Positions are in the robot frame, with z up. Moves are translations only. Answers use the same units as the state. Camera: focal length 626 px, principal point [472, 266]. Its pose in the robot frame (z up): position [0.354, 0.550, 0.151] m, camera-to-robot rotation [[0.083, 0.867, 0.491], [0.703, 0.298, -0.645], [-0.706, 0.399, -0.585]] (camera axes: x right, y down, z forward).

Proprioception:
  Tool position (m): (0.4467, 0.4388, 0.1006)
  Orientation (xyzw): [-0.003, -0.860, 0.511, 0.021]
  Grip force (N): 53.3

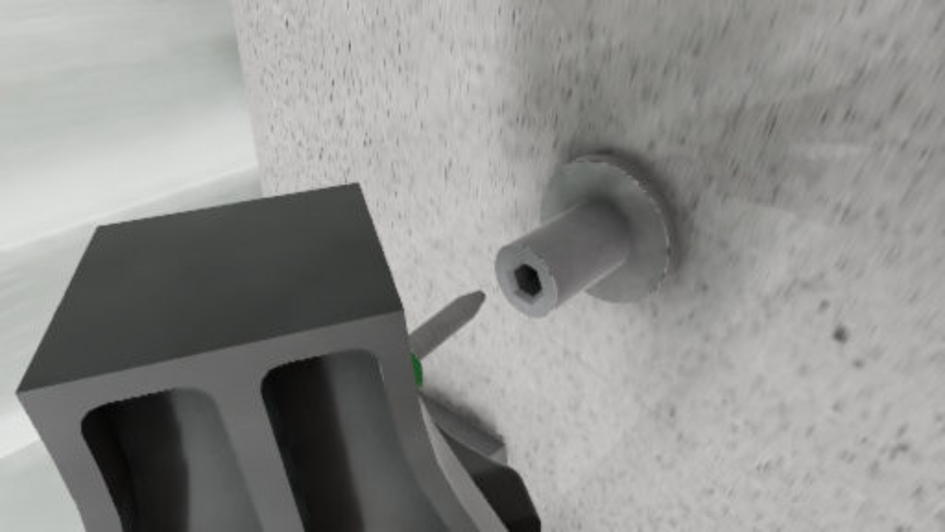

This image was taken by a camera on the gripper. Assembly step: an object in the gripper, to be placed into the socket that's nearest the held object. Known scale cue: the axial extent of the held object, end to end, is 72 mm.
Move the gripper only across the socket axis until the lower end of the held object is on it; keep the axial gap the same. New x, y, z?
(0.4430, 0.4476, 0.1006)
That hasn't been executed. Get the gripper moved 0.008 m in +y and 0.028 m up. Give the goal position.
(0.4467, 0.4468, 0.1286)
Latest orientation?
[-0.003, -0.860, 0.511, 0.021]
